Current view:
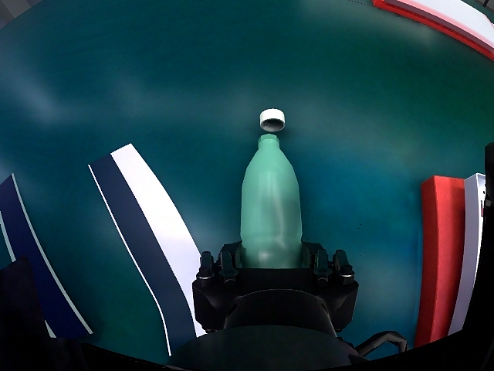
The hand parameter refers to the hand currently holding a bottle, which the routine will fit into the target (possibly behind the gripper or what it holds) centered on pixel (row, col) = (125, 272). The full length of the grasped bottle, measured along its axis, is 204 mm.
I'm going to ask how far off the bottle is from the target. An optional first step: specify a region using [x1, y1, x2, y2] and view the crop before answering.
[230, 90, 350, 210]
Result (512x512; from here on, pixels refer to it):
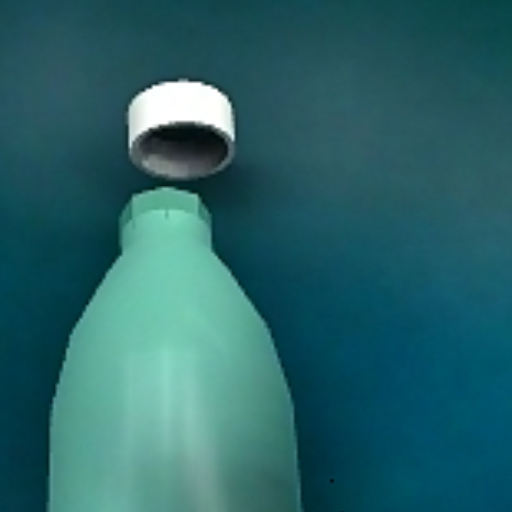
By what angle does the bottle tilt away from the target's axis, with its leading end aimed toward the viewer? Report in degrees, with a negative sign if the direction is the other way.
-9
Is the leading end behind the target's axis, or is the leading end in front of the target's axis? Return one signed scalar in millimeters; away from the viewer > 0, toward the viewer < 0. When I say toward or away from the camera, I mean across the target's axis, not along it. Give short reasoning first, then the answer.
Leading end at (165, 215), target at (182, 151)
Gap along the axis ≈ 18.4 mm
Pushed straight in, it lands at (162, 161)
Its miss has a component of 8.9 px away from the viewer
Scale that way ≈ 1.89 px/mm
Offset = 8.9 / 1.89 = 4.7 mm
So: 4.7
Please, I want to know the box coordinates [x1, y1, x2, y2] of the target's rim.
[136, 125, 228, 175]
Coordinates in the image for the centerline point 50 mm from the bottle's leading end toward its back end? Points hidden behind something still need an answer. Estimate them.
(170, 367)
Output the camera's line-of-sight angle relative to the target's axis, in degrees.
56 degrees
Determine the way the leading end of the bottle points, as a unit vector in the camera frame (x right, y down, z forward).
[0.02, -0.88, 0.47]
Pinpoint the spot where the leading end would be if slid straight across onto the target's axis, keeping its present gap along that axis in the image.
(185, 206)
